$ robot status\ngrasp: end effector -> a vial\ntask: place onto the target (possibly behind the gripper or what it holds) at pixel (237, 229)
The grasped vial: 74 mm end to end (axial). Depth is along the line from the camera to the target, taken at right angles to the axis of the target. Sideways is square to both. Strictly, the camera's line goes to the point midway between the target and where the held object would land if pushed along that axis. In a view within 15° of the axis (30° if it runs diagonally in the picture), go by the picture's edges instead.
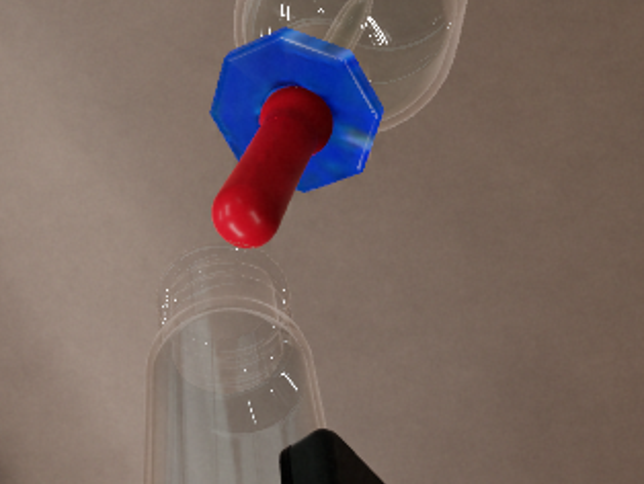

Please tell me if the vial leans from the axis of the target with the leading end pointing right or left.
Left
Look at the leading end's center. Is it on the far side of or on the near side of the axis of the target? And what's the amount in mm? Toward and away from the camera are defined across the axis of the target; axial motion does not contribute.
Far side, 8.3 mm
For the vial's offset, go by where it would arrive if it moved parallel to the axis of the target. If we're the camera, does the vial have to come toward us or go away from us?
toward us
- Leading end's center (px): (222,294)
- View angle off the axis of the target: 38.1°
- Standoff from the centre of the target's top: 7.3 mm
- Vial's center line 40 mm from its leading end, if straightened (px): (133,465)
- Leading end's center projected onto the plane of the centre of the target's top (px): (234,270)
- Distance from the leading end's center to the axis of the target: 8.8 mm
